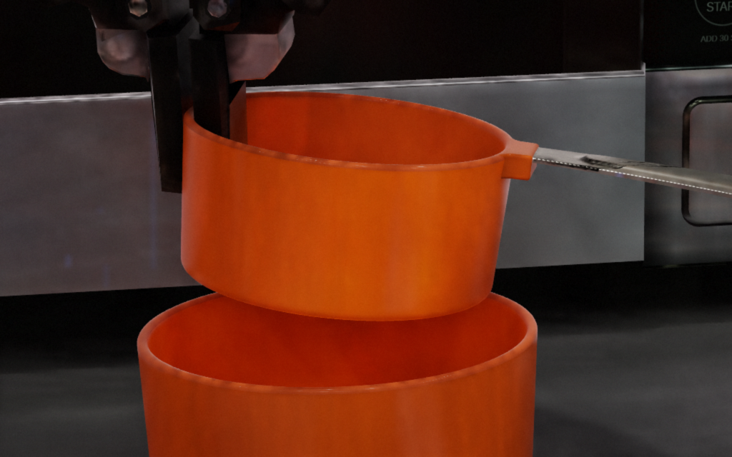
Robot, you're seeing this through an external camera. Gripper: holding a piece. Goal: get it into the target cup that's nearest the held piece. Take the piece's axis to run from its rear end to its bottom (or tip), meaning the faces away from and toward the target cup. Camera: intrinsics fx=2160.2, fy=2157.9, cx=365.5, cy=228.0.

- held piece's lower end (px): [336, 275]
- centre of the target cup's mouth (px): [337, 327]
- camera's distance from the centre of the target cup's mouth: 47.9 cm
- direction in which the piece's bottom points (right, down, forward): [-0.09, 0.96, 0.25]
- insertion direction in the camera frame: [0.03, 0.97, 0.24]
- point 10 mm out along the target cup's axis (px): [335, 284]
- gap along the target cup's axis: 9.5 mm
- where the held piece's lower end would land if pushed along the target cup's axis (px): [337, 315]

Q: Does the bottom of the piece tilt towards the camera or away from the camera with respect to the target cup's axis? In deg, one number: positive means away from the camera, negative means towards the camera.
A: 1.0

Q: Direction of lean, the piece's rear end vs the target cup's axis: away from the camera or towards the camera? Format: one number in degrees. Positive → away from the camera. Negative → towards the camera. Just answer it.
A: -1.0

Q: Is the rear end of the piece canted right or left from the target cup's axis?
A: right

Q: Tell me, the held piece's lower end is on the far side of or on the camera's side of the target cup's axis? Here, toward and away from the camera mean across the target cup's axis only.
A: far side
